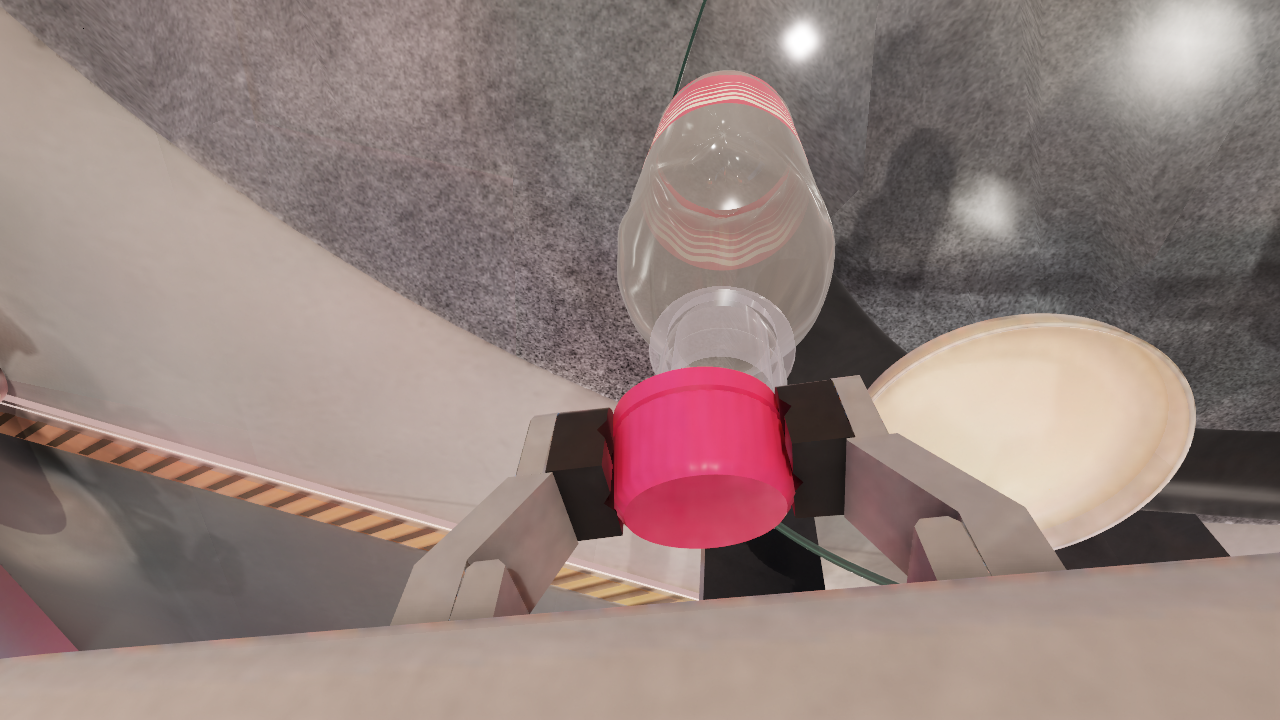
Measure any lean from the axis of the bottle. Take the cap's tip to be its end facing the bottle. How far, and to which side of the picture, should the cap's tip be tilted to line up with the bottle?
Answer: 7° to the right
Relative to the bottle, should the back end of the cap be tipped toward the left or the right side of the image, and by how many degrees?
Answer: Toward the left side, 7 degrees
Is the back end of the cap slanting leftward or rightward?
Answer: It slants rightward.
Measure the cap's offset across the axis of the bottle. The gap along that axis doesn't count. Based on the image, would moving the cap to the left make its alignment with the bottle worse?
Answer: Yes
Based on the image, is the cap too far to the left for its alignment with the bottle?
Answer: Yes
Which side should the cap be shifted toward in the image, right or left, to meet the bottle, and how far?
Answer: Right, 4.6 mm
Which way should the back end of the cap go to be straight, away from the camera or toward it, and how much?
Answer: Toward the camera, 15 degrees.
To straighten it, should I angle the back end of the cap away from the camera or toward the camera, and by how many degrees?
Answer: Toward the camera, 15 degrees
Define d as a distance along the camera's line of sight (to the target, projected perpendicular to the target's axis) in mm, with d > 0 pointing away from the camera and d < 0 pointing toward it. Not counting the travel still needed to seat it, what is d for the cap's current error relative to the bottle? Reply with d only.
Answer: -3.0
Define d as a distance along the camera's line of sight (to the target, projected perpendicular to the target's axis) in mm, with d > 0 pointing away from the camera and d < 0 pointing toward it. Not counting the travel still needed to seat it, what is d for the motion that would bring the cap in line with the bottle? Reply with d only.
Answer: 3.0
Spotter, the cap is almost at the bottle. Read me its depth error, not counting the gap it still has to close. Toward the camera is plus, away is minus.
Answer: +3.0 mm
